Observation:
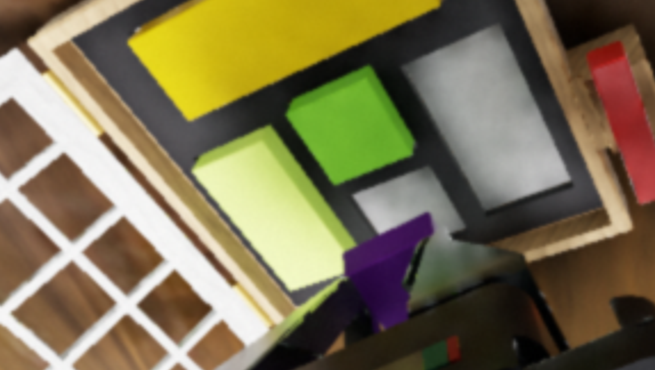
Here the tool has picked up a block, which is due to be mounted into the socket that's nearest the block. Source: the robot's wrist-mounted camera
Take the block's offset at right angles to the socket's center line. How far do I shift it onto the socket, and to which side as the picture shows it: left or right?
1.4 mm to the left
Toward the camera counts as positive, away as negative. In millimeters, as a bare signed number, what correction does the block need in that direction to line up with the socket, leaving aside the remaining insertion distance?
-6.9
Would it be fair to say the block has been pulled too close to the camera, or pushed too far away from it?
pulled
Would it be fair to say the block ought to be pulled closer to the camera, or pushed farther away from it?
pushed
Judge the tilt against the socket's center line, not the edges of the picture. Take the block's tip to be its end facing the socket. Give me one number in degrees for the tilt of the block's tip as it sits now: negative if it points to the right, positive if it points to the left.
+11°
